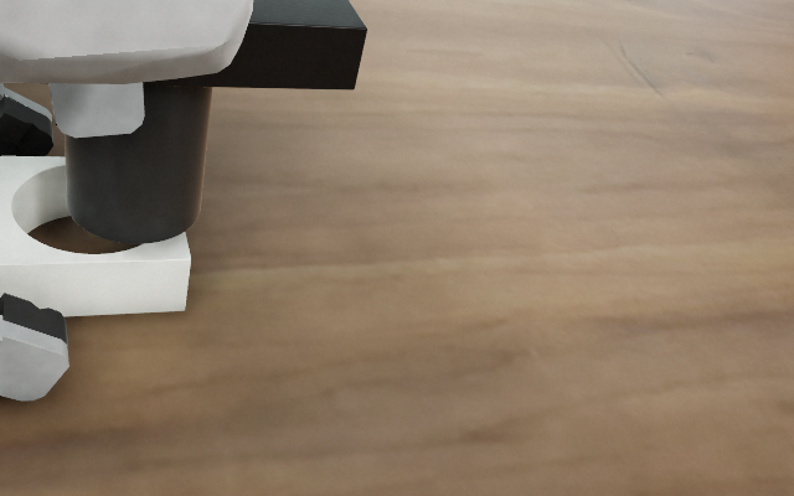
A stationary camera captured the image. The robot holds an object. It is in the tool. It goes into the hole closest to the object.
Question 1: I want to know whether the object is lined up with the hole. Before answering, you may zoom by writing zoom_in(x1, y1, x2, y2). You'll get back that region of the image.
zoom_in(0, 0, 460, 460)
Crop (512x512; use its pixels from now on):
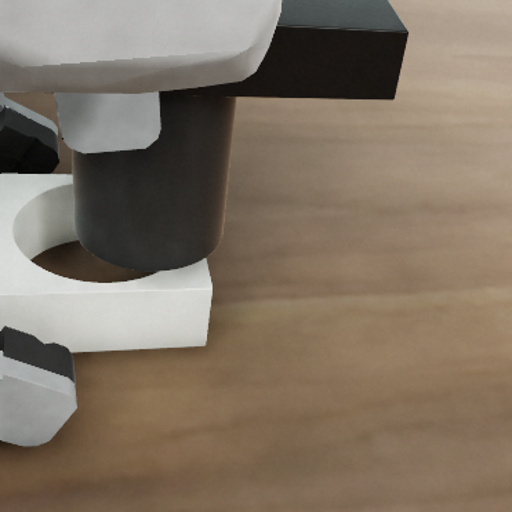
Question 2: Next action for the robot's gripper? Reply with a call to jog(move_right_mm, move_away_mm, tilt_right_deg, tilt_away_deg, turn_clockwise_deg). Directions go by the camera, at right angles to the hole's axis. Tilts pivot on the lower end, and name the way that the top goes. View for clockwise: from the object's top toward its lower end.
jog(-11.2, -0.3, 1, 1, 0)
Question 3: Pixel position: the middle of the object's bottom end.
[150, 226]
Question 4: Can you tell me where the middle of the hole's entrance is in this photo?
[102, 228]
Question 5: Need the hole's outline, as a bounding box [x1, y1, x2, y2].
[12, 182, 187, 282]
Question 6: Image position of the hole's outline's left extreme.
[12, 223]
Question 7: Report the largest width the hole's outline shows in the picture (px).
175
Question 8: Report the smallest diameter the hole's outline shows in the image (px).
99
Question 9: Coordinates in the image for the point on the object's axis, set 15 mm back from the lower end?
[152, 177]
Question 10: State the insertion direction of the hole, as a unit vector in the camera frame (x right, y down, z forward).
[-0.24, 0.76, 0.60]
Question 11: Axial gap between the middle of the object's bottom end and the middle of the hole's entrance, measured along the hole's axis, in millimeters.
1.4 mm
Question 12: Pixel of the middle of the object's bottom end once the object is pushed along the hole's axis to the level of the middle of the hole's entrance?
[149, 231]
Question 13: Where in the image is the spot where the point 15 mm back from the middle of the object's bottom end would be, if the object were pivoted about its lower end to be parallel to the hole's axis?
[153, 177]
